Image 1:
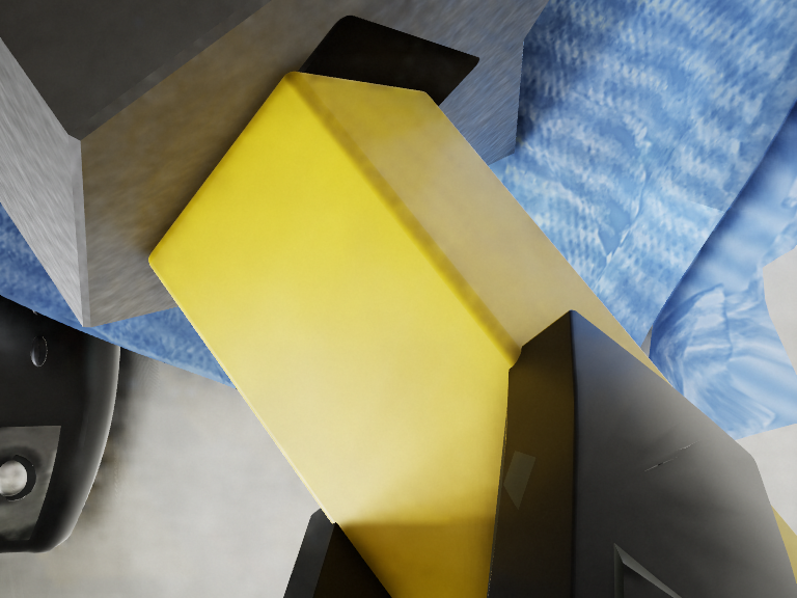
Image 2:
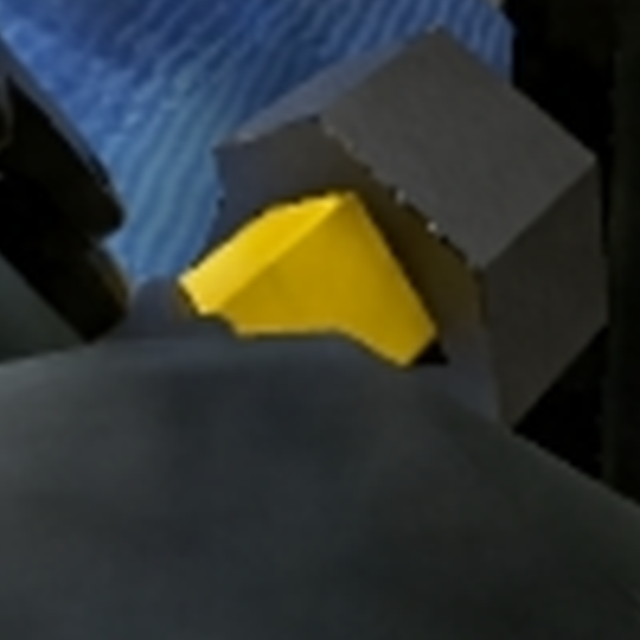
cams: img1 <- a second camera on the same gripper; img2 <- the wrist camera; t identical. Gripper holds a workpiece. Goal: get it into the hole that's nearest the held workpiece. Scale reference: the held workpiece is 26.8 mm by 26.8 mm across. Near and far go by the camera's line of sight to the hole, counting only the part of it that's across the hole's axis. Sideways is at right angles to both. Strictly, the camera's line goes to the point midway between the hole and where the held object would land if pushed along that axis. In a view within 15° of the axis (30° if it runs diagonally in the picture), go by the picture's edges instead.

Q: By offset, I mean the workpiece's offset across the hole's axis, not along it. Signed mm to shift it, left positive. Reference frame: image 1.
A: -5.0 mm

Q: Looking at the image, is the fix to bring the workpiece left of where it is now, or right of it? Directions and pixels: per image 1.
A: The fix is to bring it right.

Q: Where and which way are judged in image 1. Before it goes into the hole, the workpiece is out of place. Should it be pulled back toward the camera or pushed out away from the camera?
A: Pushed out
